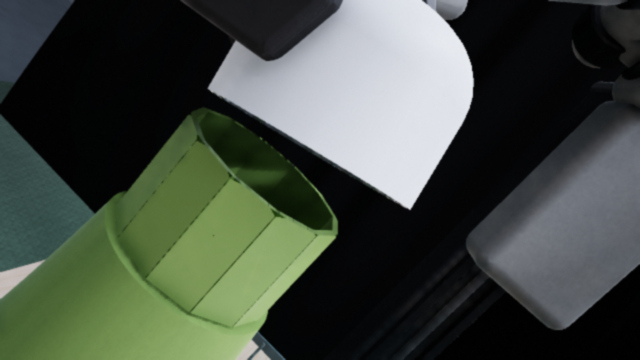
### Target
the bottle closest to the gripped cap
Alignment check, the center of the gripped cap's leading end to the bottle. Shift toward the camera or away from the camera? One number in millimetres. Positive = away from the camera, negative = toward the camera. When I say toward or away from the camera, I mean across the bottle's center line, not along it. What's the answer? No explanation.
4
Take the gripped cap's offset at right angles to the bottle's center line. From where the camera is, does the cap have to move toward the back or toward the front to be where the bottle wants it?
back
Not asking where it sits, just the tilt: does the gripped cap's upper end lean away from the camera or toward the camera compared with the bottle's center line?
Away
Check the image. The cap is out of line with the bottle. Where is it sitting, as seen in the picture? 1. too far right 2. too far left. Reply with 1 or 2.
1
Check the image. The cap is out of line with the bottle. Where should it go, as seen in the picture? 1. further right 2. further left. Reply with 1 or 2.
2
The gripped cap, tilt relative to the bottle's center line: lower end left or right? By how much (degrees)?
11° right
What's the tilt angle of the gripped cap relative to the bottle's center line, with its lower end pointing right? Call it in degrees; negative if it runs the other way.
11
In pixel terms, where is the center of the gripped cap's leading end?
(309, 151)
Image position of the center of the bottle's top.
(269, 170)
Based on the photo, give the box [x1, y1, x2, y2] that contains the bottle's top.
[190, 107, 338, 236]
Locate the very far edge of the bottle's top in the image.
(283, 155)
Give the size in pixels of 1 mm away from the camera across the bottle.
1.3
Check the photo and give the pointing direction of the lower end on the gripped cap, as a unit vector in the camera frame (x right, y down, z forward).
[-0.50, 0.86, 0.03]
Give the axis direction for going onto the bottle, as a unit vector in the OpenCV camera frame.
[-0.65, 0.73, 0.20]
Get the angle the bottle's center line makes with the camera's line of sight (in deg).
75
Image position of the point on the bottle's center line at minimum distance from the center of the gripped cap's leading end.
(298, 137)
